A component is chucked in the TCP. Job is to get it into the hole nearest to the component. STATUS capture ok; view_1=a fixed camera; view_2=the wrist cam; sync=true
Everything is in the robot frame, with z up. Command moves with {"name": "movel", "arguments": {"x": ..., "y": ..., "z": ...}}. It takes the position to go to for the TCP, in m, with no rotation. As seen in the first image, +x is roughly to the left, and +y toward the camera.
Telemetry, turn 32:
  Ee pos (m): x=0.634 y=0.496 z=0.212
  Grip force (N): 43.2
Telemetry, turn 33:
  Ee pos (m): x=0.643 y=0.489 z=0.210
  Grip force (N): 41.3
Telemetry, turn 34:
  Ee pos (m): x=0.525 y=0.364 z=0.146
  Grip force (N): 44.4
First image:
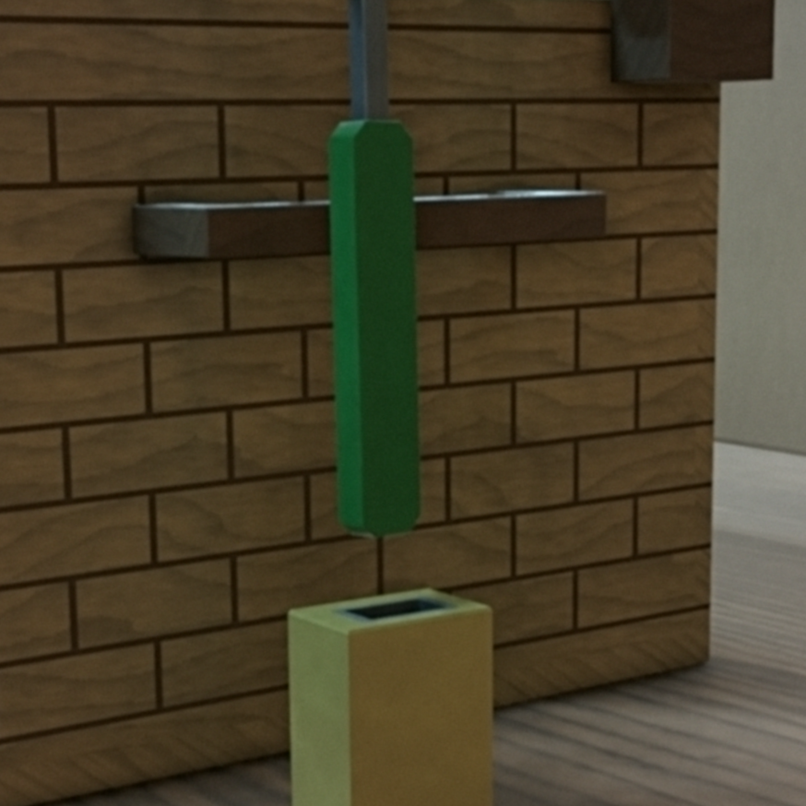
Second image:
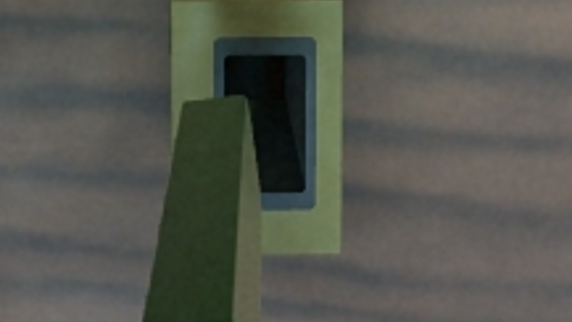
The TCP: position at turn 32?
x=0.634 y=0.496 z=0.212

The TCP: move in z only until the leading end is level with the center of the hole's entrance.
{"name": "movel", "arguments": {"x": 0.525, "y": 0.364, "z": 0.135}}

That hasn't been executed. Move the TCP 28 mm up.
{"name": "movel", "arguments": {"x": 0.525, "y": 0.364, "z": 0.174}}
